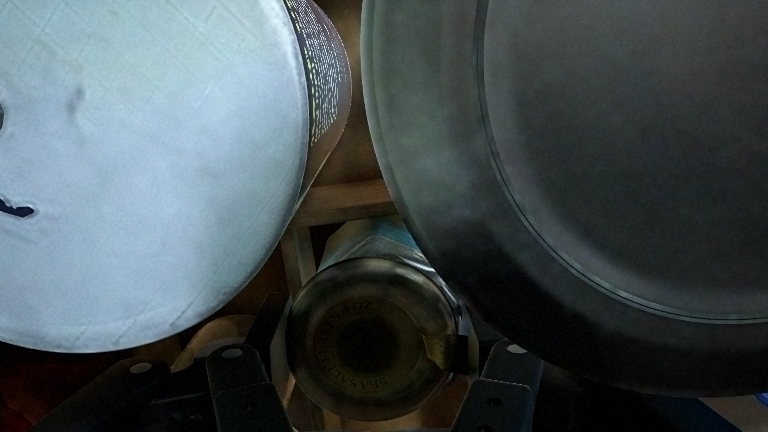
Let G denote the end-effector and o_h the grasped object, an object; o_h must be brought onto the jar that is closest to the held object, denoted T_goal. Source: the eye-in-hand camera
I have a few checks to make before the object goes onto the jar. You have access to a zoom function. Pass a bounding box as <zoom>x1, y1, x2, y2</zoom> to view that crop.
<zoom>150, 52, 530, 432</zoom>
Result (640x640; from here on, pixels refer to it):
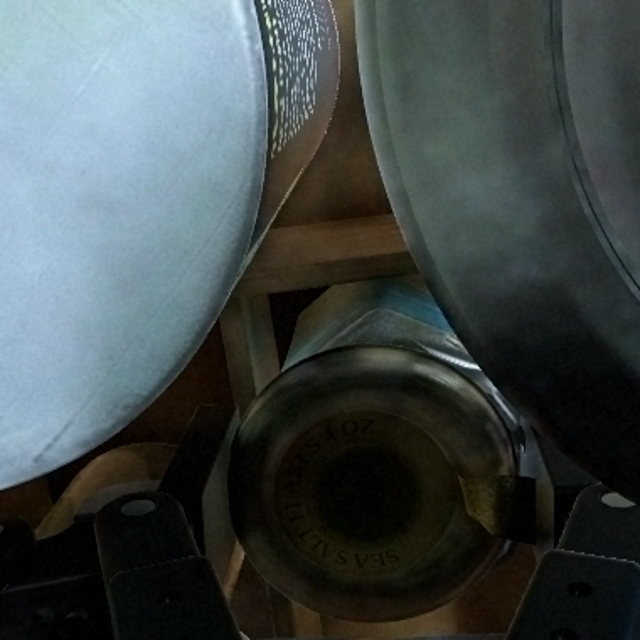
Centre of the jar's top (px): (414, 489)
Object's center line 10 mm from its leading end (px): (372, 507)
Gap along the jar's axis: 3.0 mm
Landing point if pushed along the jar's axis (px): (373, 471)
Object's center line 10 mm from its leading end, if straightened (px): (371, 506)

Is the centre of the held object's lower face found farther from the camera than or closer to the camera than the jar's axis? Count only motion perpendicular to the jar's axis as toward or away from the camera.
Closer

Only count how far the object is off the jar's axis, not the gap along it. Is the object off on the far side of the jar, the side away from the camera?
No

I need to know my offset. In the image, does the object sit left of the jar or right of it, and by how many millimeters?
Left of it, 7.2 mm

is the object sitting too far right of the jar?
no

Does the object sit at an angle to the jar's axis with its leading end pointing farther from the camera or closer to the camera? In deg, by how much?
0°
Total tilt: 1°
